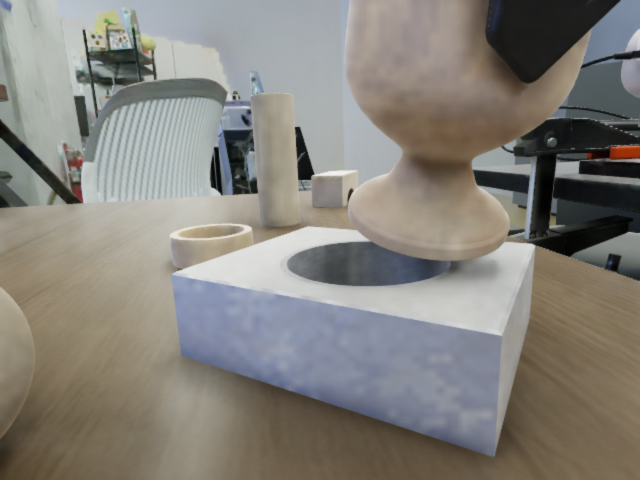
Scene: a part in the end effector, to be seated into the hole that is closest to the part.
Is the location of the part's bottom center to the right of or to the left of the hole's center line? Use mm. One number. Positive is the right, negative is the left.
16
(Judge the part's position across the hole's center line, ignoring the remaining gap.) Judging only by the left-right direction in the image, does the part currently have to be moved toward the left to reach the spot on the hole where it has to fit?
Yes
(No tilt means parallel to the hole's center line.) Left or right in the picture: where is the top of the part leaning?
Right
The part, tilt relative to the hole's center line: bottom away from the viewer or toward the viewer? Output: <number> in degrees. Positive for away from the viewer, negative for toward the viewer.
18
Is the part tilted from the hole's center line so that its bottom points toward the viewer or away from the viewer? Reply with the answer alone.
away
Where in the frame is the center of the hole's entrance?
[366, 259]
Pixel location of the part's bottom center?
[424, 218]
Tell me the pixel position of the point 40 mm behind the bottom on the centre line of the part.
[454, 56]
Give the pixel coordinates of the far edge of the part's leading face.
[423, 187]
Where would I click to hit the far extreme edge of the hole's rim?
[371, 241]
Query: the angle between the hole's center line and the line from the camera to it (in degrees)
74°
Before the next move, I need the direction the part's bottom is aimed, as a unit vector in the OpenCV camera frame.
[-0.03, 0.85, 0.52]
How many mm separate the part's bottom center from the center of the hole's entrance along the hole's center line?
11 mm
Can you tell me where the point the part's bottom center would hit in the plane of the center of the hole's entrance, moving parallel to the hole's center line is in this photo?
[424, 259]
